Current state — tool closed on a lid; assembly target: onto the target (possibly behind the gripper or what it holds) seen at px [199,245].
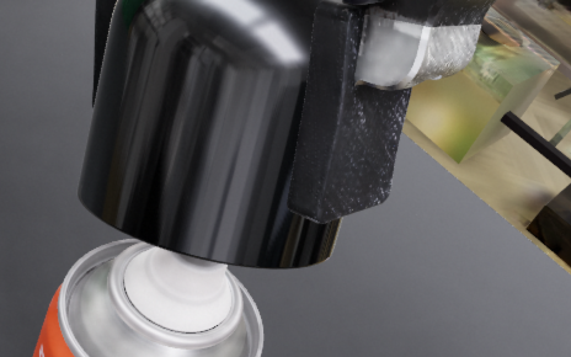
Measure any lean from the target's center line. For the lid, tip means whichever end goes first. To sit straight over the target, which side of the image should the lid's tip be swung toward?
Left
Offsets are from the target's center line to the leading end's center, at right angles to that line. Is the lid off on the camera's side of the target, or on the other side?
the camera's side
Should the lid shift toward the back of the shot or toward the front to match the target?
Toward the back
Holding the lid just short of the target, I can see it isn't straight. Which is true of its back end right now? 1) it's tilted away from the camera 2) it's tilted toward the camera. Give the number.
1
